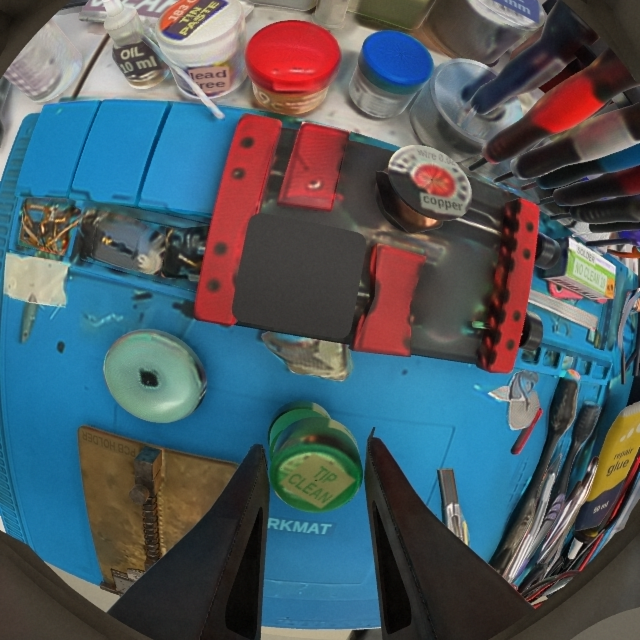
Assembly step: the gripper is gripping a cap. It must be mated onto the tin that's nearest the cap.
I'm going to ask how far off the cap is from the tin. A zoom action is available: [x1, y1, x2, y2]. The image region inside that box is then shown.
[240, 360, 410, 530]
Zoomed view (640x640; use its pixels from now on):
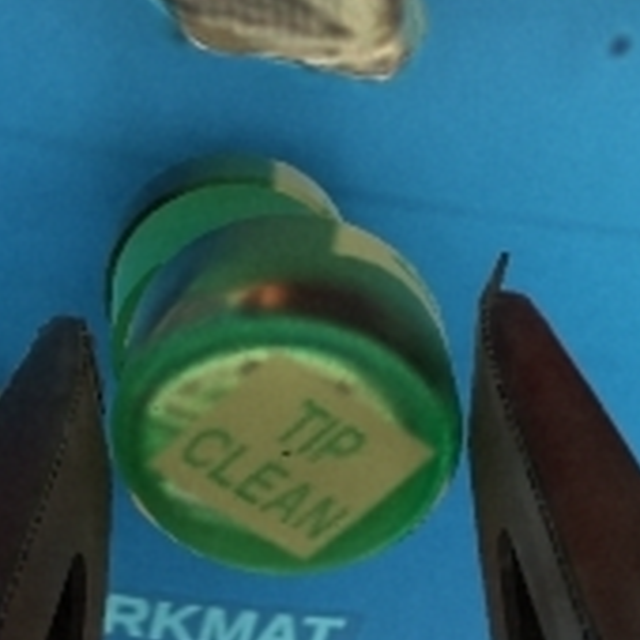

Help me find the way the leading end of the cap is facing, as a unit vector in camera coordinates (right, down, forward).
[0.00, -0.10, 1.00]

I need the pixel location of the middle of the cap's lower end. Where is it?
(287, 356)

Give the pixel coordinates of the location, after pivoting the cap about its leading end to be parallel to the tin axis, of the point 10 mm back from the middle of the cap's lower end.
(300, 409)

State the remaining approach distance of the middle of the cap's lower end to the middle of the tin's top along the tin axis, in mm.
4.9 mm

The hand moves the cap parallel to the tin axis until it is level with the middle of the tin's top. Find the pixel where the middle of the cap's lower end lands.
(282, 332)

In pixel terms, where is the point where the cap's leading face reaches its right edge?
(444, 331)

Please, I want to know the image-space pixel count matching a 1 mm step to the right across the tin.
10.2

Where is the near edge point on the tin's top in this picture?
(219, 235)

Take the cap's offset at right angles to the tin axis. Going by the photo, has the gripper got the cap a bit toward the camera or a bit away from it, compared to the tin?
A bit toward the camera, 1.6 mm.

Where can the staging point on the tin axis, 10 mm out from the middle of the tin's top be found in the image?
(252, 404)

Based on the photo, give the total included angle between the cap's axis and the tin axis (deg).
6.8
